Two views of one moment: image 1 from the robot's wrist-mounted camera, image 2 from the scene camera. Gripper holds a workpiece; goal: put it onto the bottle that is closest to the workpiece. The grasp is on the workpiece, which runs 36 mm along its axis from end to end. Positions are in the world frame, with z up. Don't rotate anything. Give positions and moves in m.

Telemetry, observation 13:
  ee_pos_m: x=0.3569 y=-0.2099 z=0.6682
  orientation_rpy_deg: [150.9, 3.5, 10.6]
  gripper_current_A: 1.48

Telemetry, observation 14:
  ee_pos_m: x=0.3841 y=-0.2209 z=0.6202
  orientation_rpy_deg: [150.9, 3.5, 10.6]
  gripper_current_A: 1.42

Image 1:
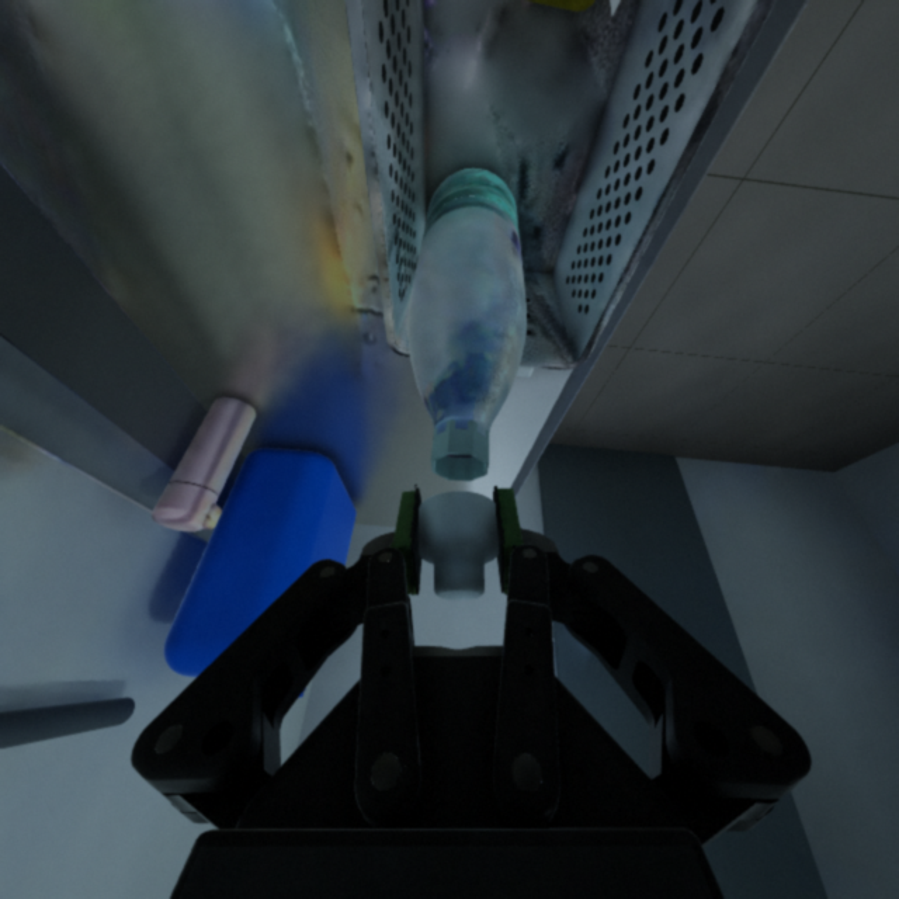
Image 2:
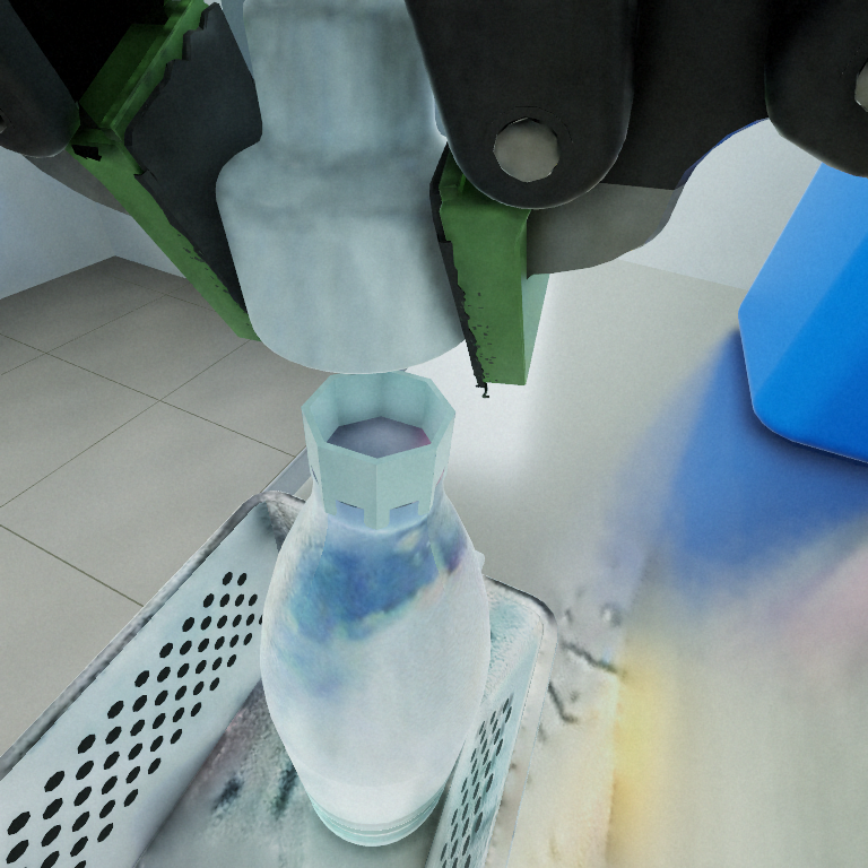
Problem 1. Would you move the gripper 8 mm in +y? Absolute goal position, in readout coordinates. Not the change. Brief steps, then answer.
Now at x=0.3841 y=-0.2209 z=0.6202
Move by x=0.0000 y=0.0080 z=0.0000
x: 0.3841 + 0.0000 = 0.3841
y: -0.2209 + 0.0080 = -0.2129
z: 0.6202 + 0.0000 = 0.6202
Final answer: x=0.3841 y=-0.2129 z=0.6202
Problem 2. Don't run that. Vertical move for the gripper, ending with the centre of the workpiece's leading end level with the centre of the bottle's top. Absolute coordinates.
x=0.3841 y=-0.2209 z=0.5978
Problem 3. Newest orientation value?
[150.9, 3.5, 10.6]
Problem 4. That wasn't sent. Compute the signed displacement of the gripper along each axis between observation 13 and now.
x=0.0272 y=-0.0110 z=-0.0480
